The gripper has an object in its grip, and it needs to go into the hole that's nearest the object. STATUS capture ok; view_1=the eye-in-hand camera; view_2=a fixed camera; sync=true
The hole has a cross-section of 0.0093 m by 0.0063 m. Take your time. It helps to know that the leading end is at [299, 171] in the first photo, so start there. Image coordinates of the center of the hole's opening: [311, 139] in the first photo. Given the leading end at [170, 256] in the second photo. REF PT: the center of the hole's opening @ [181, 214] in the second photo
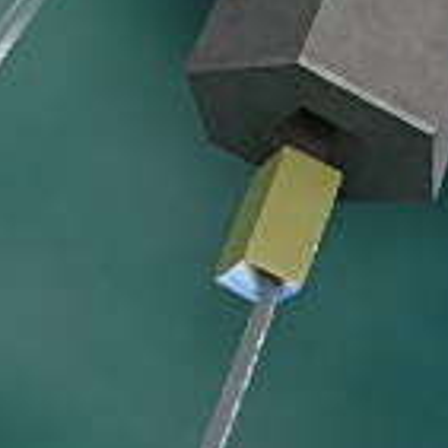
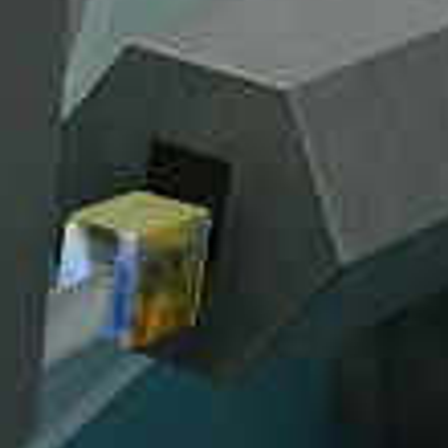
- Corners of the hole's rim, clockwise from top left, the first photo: [260, 138], [301, 106], [366, 140], [321, 170]
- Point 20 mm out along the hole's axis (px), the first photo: [227, 349]
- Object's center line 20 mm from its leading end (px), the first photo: [218, 378]
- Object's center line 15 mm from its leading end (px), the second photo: [71, 291]
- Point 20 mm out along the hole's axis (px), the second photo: [47, 270]
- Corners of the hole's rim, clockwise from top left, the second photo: [152, 138], [232, 162], [210, 290], [130, 265]
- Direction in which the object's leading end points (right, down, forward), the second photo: [0.44, -0.17, 0.88]
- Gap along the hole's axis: 2.1 mm
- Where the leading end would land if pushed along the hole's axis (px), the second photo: [183, 251]
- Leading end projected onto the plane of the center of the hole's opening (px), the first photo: [306, 151]
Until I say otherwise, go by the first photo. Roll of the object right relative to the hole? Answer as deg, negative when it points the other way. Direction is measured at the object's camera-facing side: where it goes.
-2
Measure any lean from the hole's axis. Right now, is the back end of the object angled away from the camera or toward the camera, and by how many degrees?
Toward the camera, 2 degrees
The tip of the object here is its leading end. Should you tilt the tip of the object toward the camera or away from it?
toward
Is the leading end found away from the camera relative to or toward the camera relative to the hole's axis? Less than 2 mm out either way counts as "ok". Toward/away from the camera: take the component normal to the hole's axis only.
Away
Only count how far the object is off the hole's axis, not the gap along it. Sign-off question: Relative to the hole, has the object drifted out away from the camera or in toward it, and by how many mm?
Out away from the camera, 2.6 mm
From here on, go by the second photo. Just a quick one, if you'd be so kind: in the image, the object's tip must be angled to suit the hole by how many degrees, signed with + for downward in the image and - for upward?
-2°
